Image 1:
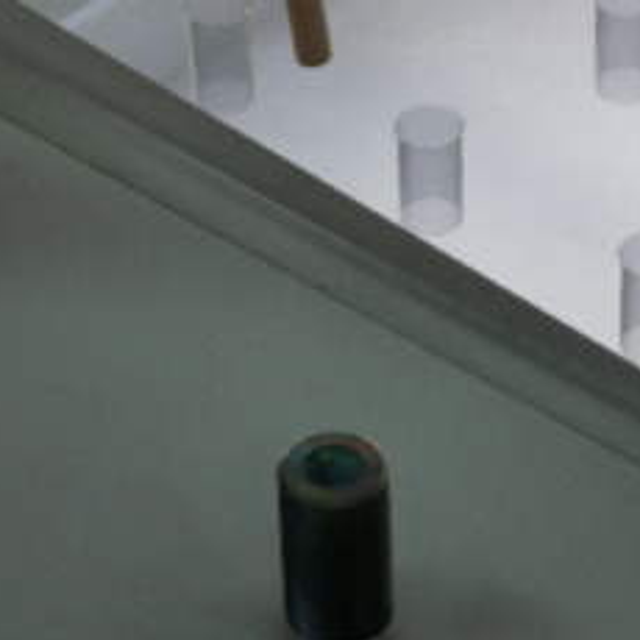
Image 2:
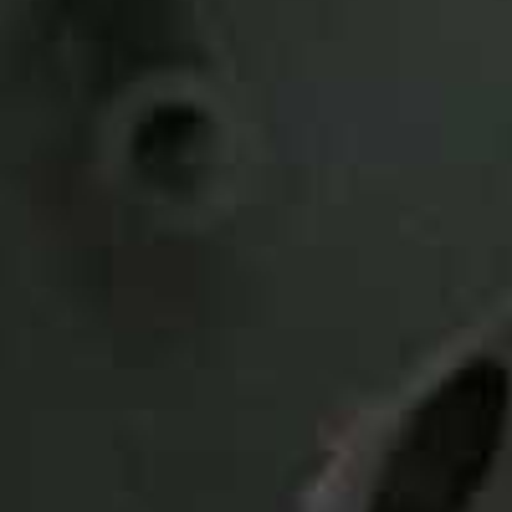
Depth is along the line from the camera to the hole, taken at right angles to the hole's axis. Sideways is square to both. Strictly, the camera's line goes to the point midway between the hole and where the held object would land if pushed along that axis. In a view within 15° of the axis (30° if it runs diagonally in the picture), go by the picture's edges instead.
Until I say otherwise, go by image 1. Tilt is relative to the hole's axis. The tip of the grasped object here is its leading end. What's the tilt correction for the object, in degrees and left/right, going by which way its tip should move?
7° left
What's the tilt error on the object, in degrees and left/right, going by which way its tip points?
7° right
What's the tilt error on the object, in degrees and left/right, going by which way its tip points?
7° right
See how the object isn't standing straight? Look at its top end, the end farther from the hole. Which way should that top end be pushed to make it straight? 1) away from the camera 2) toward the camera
2
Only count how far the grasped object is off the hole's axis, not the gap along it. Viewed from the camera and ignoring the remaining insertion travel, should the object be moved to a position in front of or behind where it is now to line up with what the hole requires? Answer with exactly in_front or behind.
in_front
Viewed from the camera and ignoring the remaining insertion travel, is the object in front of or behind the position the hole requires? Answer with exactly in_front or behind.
behind
